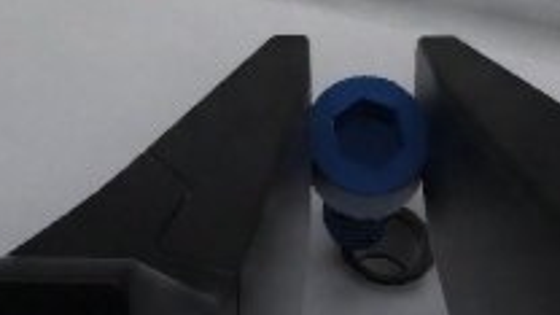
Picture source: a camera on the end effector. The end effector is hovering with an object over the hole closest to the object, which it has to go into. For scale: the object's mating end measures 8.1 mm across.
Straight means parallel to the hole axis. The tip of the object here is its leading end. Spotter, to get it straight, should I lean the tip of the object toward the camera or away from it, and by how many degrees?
Toward the camera, 19°
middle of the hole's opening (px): [385, 242]
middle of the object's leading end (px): [355, 216]
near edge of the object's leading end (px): [350, 250]
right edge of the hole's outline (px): [420, 249]
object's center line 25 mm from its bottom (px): [366, 143]
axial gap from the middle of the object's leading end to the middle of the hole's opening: 4.4 mm
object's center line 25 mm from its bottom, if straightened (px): [372, 76]
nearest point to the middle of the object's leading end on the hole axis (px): [389, 221]
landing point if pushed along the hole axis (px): [352, 237]
